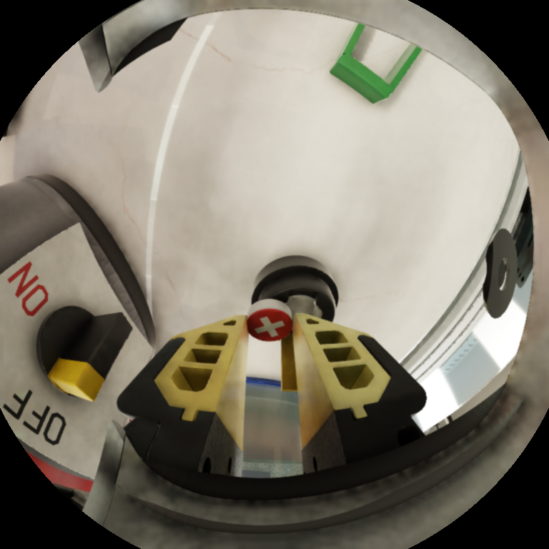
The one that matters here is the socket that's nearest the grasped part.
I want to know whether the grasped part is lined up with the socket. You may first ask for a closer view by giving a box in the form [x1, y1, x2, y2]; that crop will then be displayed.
[180, 230, 380, 430]
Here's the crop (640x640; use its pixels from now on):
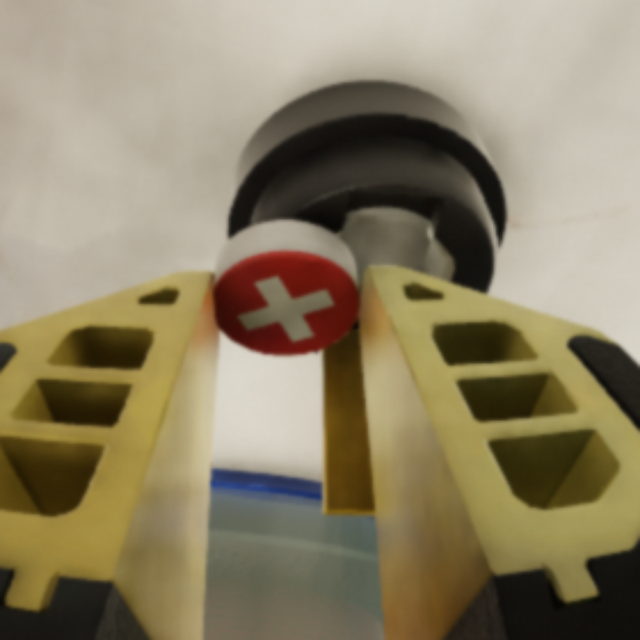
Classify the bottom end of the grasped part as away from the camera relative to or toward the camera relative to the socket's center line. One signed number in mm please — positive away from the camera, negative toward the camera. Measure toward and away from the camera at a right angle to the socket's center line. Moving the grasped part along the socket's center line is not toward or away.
-7.1
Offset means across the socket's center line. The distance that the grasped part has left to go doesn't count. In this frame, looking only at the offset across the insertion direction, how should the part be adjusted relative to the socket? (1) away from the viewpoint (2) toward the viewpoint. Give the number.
1
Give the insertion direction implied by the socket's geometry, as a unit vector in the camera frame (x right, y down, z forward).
[-0.02, -0.51, 0.86]
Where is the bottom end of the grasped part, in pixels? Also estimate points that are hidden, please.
(284, 273)
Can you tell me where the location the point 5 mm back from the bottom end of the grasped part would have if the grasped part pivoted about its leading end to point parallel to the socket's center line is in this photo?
(285, 295)
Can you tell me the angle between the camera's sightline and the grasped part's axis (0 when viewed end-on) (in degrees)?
44 deg
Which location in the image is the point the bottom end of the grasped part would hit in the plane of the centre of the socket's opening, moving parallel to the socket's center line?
(284, 251)
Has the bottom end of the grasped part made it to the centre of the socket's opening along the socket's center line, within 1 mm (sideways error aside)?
No
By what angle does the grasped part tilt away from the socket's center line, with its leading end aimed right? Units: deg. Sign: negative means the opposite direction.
0
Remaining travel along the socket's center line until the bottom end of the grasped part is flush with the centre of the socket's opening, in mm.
5.4 mm
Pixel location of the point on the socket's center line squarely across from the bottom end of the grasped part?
(382, 297)
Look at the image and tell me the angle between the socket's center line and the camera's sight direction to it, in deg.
43 deg
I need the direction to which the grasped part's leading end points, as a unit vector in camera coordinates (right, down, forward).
[-0.03, -0.54, 0.84]
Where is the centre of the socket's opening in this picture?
(378, 275)
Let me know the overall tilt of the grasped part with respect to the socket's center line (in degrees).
2 deg
